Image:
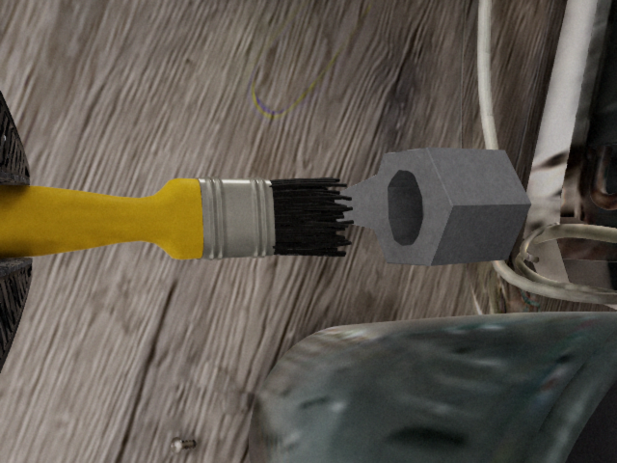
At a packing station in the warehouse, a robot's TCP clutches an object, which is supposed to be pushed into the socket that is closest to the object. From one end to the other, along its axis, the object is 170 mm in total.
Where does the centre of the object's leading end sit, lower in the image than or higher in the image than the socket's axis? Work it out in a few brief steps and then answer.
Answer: Leading end at x=340, y=216, socket at x=405, y=207
Gap along the axis ≈ 30.2 mm
Pushed straight in, it lands at x=404, y=214
Its miss has a component of 7.0 px down in the image
Scale that way ≈ 2.58 px/mm
Offset = 7.0 / 2.58 = 2.7 mm
Answer: Lower
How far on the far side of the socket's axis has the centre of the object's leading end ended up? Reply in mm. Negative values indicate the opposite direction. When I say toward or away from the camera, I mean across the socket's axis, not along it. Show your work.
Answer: Leading end at x=340, y=216, socket at x=405, y=207
Gap along the axis ≈ 30.2 mm
Pushed straight in, it lands at x=404, y=214
Its miss has a component of 0.6 px farther from the camera
Scale that way ≈ 1.69 px/mm
Offset = 0.6 / 1.69 = 0.4 mm
Answer: 0.4
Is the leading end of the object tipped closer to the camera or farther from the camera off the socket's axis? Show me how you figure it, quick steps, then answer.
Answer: If it were straight, the object would be seen about 55° from end-on
It's seen about 53° from end-on
Its rear end leans 55 - 53 = 2° closer to the camera, so its leading end points farther from the camera
Answer: Farther
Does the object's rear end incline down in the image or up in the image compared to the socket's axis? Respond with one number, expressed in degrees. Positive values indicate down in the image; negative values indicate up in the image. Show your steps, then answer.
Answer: Leading end at x=340, y=216
50 mm back along its center line: x=216, y=218
If it were straight, that would be at x=215, y=220
The difference has a component of 1.9 px up in the image
At about 3.08 px/mm, that's 1.9 / 3.08 = 0.6 mm
Its rear end leans asin(0.6 / 50) = 1° that way, so its leading end points down in the image
Answer: -1
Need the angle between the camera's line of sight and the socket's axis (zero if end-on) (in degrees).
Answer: 50
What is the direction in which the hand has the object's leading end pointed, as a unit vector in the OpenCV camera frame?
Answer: [0.83, -0.02, 0.56]
